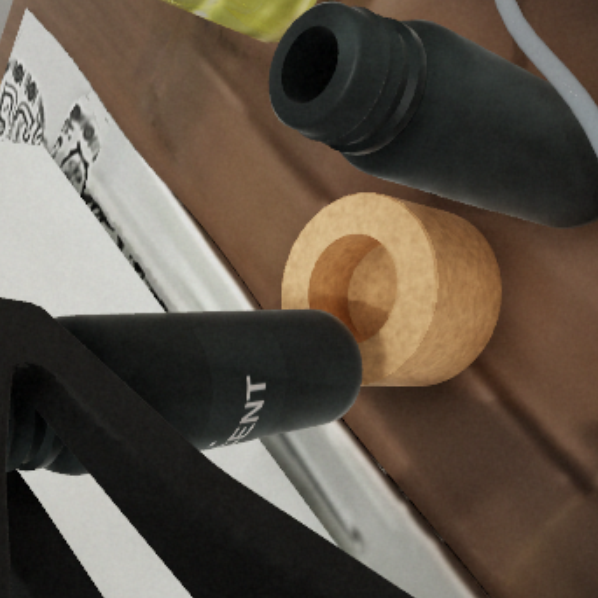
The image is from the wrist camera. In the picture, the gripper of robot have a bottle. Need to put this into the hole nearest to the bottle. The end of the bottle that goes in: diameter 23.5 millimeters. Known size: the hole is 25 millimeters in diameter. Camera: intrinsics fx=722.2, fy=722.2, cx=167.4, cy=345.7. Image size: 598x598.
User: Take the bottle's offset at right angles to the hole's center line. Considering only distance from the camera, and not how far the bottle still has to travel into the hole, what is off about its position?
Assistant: It is too close to the camera
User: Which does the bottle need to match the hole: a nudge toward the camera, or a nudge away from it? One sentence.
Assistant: It needs a nudge away from the camera.
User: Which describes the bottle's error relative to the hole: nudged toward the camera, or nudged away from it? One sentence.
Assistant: It's nudged toward the camera.
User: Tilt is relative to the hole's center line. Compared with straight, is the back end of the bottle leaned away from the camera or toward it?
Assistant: Toward the camera
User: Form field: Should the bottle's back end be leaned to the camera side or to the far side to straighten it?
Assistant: The back end should be leaned 6° to the far side.
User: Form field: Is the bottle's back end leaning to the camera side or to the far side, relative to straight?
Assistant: The back end leans 6° to the camera side.
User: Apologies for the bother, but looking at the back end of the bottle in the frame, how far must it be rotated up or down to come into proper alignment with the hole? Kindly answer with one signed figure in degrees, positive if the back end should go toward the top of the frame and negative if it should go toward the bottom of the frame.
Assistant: +5°
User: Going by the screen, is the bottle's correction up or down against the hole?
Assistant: The correction is up on the screen.
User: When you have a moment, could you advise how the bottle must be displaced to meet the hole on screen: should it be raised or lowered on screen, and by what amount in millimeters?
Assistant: Raised, 17 mm
